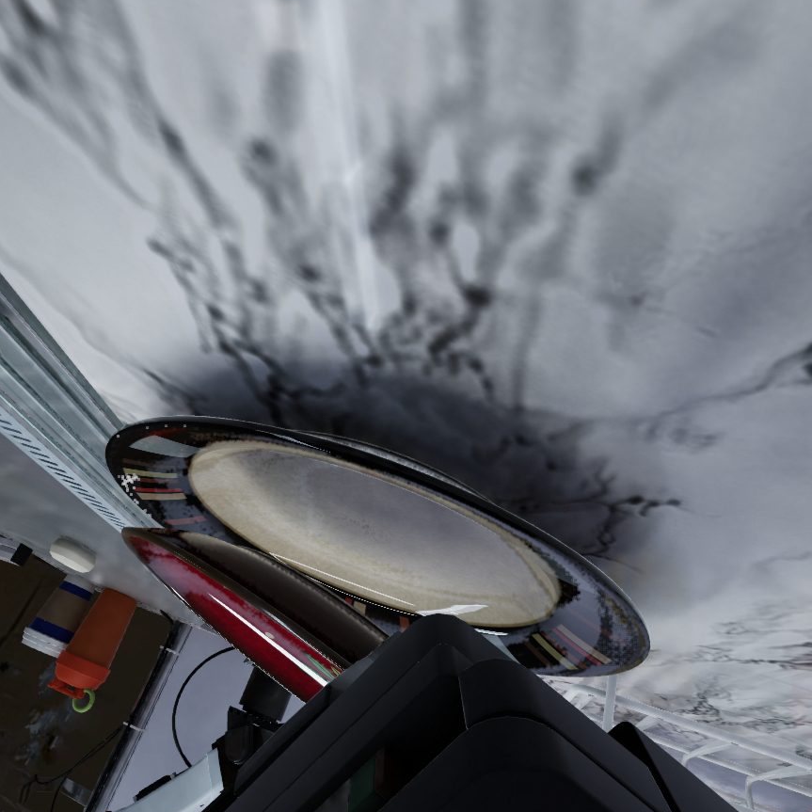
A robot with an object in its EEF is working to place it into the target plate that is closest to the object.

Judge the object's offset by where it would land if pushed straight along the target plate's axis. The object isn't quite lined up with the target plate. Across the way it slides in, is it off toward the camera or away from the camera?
toward
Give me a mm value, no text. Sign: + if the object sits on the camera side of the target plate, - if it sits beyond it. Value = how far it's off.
30.1
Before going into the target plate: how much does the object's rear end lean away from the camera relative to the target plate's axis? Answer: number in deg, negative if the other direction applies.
-1
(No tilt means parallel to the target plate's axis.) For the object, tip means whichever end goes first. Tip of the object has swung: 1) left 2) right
2
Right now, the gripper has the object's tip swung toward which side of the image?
Right
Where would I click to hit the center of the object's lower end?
(338, 633)
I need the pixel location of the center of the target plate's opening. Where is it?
(351, 573)
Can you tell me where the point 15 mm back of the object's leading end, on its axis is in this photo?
(314, 670)
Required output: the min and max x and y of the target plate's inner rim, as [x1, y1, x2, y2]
[116, 432, 631, 673]
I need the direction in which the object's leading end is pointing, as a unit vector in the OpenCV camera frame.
[0.57, -0.71, 0.42]
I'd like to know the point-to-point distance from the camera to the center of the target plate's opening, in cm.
26.1 cm
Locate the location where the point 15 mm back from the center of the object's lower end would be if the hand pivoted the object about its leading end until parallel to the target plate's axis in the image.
(323, 676)
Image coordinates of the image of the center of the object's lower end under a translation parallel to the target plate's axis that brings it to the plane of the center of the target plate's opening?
(365, 557)
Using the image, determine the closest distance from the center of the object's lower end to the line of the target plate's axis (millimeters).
30.3
